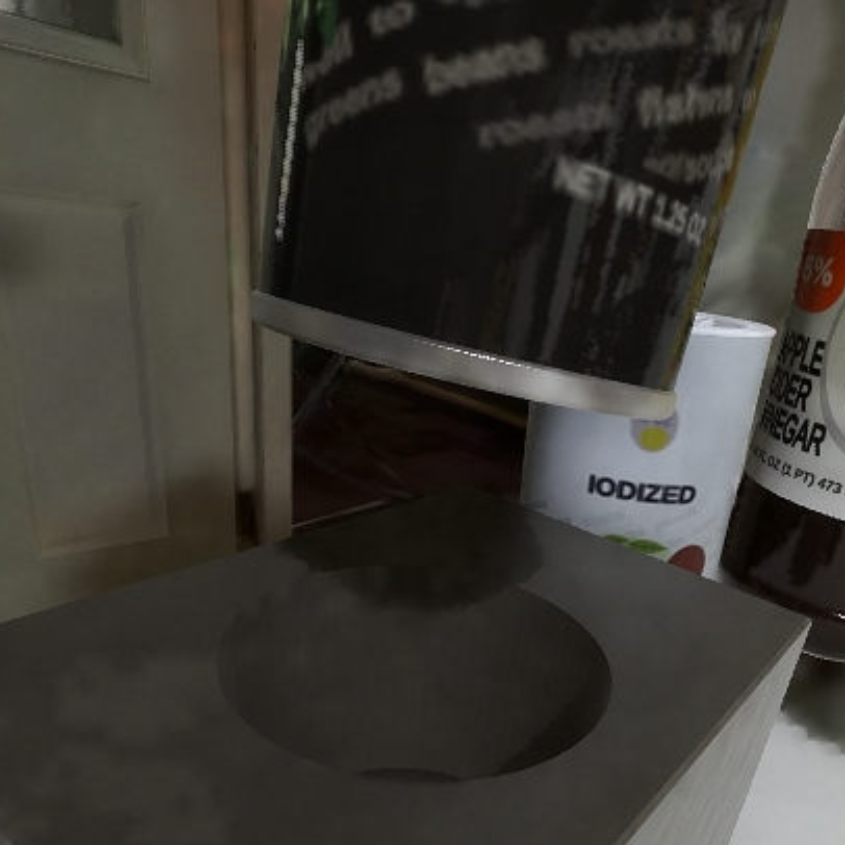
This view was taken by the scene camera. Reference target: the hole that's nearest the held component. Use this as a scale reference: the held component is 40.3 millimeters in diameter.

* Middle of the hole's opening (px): (423, 649)
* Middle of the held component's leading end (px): (468, 368)
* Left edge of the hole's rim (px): (224, 631)
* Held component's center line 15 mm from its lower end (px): (502, 199)
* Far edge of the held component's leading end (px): (466, 356)
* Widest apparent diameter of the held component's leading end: 432 px
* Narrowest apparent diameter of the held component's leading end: 29 px
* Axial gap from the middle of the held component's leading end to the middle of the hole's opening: 30.9 mm
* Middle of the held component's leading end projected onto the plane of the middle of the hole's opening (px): (439, 638)
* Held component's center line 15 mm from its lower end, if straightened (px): (487, 194)

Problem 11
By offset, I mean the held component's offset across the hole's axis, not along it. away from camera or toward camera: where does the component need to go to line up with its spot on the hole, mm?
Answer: toward camera, 2.8 mm

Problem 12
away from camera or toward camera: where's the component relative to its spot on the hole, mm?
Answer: away from camera, 2.8 mm

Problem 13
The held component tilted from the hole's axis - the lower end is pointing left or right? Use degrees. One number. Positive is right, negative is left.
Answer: -5

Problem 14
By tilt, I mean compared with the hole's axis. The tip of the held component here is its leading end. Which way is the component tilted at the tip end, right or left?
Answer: Left

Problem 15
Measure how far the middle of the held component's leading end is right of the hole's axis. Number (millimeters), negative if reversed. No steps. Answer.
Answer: 1.8

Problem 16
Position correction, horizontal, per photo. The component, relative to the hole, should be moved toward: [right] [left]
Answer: Left

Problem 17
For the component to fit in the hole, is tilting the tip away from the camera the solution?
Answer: Yes

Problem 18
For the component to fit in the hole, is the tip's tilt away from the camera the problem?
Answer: No
